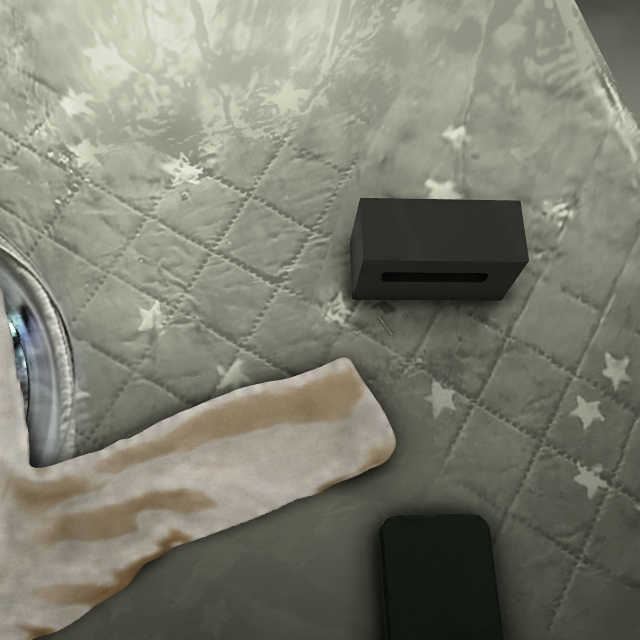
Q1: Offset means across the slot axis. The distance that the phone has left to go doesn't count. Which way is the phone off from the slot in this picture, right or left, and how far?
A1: Left, 13.7 mm

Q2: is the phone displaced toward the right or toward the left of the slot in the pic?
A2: toward the left

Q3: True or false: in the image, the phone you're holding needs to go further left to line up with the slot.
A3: False

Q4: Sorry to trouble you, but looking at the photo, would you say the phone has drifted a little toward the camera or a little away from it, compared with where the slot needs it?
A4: away

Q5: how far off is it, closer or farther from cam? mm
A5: farther, 22.3 mm
